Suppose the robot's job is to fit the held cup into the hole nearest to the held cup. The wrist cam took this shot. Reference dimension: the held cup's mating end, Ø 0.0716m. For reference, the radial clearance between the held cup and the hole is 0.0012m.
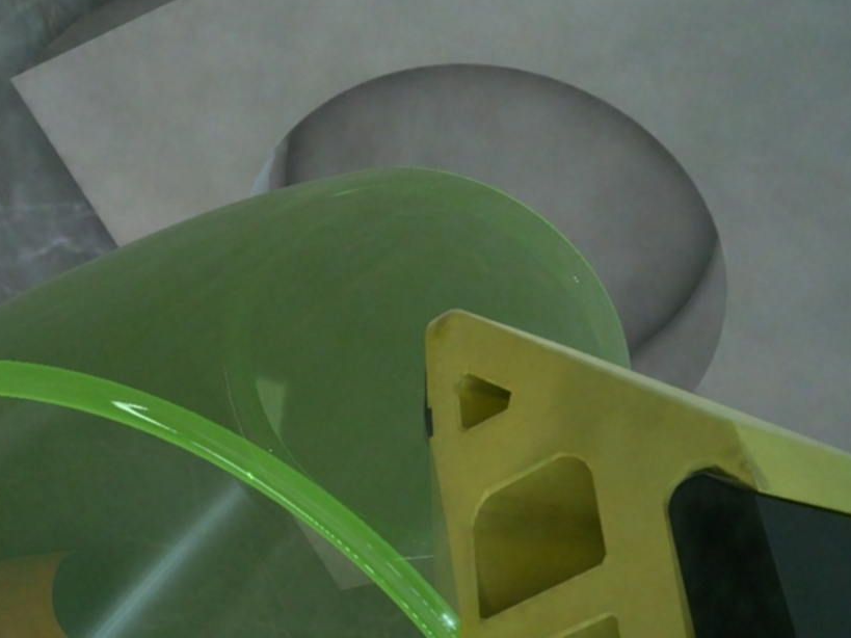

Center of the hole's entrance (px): (472, 291)
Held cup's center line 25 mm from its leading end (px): (361, 446)
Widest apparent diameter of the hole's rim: 492 px
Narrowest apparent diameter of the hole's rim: 409 px
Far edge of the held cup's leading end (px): (372, 529)
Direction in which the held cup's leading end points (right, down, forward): [0.36, -0.33, 0.87]
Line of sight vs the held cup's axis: 31°
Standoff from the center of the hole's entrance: 13 mm
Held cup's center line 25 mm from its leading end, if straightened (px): (388, 478)
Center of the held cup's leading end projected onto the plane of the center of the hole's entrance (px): (435, 315)
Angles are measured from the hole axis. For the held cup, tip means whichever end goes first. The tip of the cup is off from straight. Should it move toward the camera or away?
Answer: toward
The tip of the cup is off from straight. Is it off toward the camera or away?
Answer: away
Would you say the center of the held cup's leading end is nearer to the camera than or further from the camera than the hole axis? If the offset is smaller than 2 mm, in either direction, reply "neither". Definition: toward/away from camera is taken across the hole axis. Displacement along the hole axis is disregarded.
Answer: Further
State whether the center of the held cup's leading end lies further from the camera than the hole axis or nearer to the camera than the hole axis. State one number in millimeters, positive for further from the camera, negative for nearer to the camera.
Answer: 6
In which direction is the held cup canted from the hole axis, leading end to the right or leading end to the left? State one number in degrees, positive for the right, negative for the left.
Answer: 10
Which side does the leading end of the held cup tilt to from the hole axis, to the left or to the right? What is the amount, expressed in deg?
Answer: 10° right
